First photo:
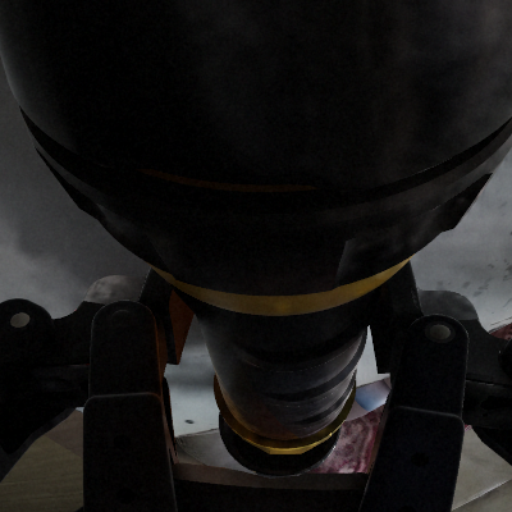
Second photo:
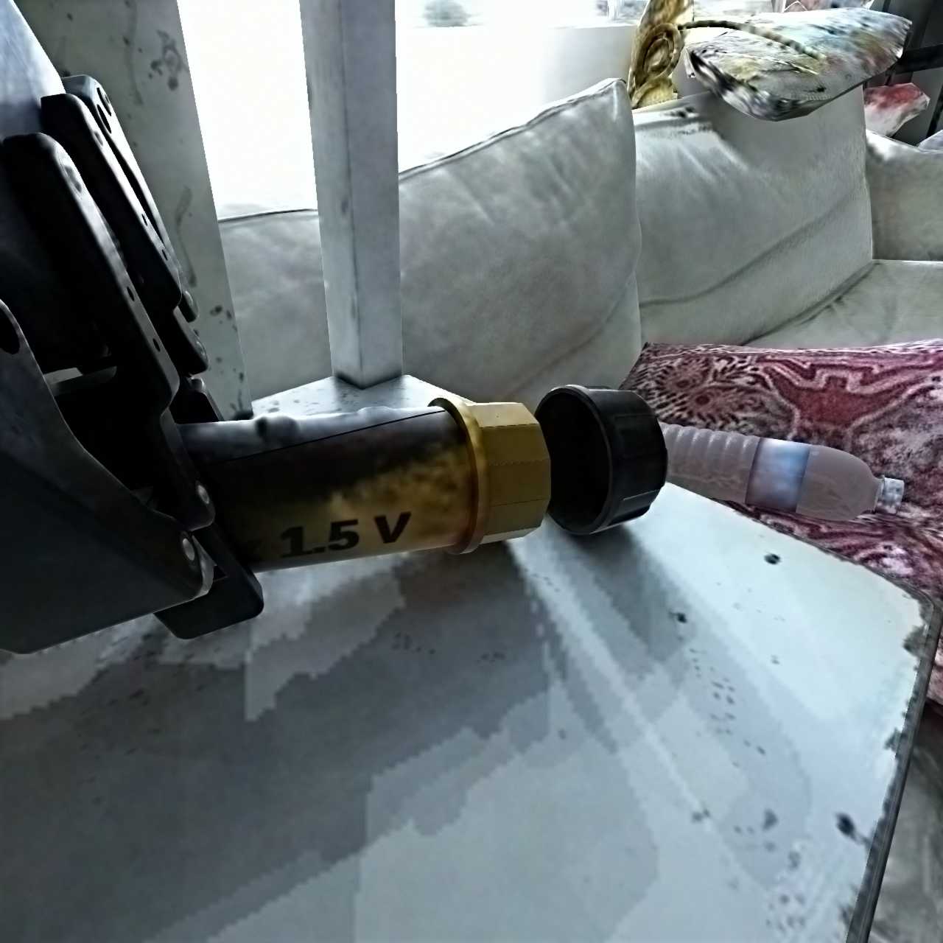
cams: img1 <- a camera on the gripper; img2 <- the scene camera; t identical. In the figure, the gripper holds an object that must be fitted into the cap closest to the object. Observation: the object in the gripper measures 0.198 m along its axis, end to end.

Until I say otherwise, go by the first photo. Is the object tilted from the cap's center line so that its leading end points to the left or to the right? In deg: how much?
0°

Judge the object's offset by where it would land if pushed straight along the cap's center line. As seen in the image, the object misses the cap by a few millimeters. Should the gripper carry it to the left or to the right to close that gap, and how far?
To the left, 2.5 mm

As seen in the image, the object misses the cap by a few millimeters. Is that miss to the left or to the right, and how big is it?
To the right, 2.5 mm

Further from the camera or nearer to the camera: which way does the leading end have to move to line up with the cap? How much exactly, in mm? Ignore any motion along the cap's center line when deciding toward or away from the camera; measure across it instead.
1.9 mm nearer

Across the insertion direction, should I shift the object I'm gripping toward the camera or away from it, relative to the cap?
I should shift it toward the camera.
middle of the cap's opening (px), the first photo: [280, 419]
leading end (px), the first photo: [285, 401]
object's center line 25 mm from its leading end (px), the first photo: [284, 383]
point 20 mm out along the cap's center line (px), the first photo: [279, 405]
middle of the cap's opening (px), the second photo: [566, 461]
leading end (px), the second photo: [513, 468]
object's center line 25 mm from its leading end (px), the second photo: [446, 476]
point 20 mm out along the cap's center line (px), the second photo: [515, 468]
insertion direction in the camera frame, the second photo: [0.91, -0.14, 0.39]
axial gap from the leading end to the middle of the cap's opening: 19.0 mm
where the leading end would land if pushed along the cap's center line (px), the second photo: [561, 461]
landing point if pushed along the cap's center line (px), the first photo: [285, 415]
